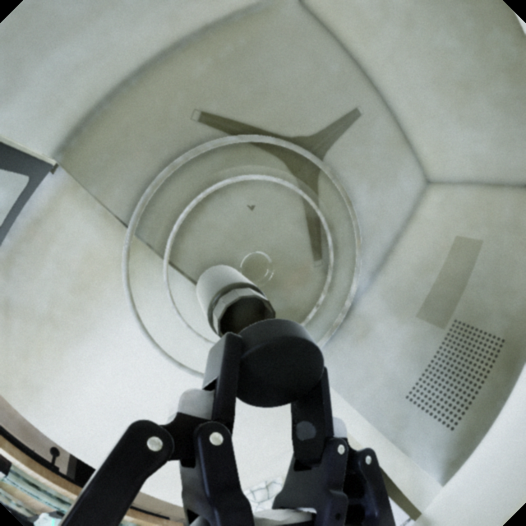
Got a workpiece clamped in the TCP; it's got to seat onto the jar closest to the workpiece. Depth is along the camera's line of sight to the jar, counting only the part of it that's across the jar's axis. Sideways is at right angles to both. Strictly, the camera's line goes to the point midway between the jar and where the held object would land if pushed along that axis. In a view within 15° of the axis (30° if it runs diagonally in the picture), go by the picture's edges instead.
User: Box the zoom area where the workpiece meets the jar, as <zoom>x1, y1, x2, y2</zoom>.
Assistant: <zoom>170, 270, 340, 440</zoom>
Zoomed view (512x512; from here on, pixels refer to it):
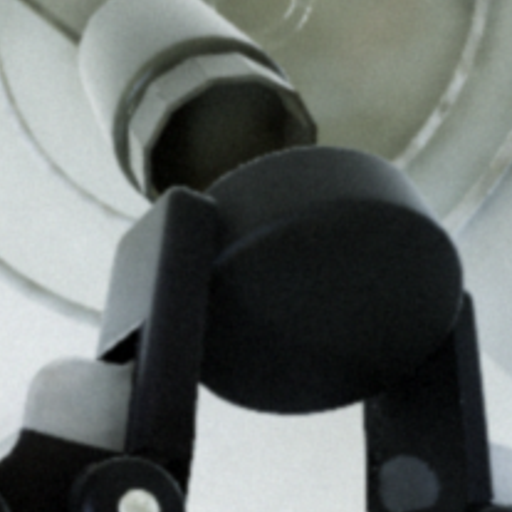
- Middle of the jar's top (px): [233, 162]
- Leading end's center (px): [301, 254]
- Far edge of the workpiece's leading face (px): [358, 325]
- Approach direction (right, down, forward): [-0.38, -0.20, 0.90]
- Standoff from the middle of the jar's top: 33.0 mm
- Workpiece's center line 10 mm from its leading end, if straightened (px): [328, 288]
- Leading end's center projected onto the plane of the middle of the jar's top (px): [233, 168]
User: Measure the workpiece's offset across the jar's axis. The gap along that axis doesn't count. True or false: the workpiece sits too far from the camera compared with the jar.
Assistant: True
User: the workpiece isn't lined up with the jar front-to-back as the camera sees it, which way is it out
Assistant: back, away from the camera
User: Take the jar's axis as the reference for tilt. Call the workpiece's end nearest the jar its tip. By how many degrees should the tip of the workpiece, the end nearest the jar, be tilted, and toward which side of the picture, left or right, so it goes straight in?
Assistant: 12.0° to the left
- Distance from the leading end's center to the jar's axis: 1.4 mm
